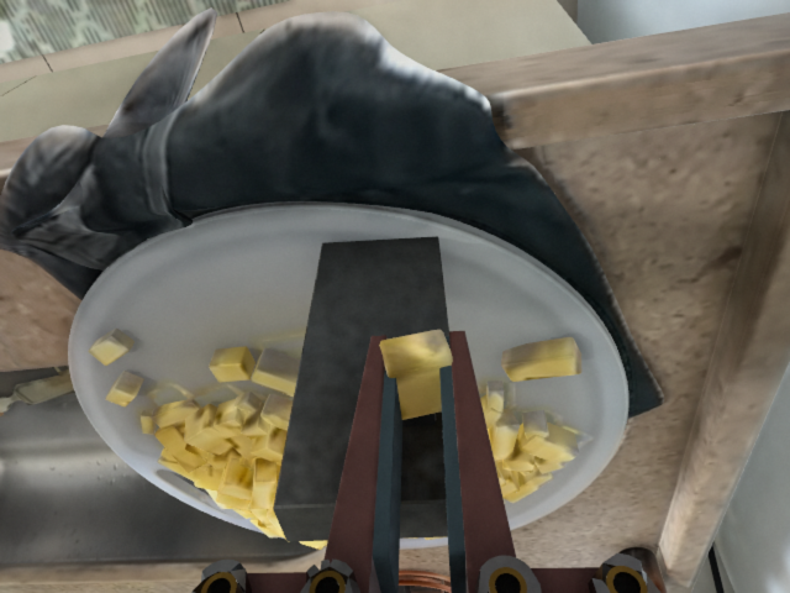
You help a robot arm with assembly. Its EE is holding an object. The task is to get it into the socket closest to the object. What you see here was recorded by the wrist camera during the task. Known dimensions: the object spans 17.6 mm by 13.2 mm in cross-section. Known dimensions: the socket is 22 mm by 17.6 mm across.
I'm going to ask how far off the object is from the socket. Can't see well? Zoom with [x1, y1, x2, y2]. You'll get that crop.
[300, 340, 520, 560]
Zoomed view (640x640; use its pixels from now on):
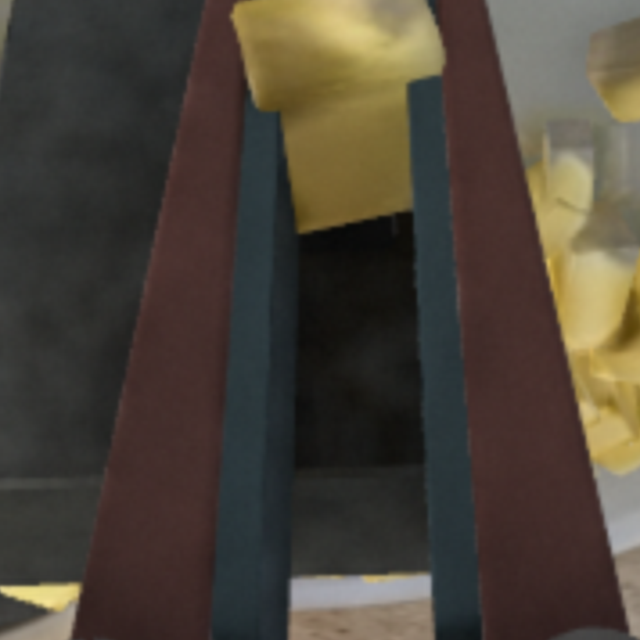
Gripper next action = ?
Turn the object 12.0° clockwise, as seen from its back end. Shift the object 6.1 mm left and 4.8 mm to the far side. Then push it straight in.
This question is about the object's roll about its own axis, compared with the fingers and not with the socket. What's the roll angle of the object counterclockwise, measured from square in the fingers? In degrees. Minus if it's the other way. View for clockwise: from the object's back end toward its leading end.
13.6
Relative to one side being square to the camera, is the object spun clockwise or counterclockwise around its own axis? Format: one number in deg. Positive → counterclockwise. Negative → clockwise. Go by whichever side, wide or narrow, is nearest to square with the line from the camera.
11.8
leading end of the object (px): (345, 170)
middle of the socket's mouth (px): (285, 182)
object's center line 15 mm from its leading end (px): (340, 65)
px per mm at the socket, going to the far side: 7.8
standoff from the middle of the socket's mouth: 7.4 mm
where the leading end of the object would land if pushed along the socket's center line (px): (348, 216)
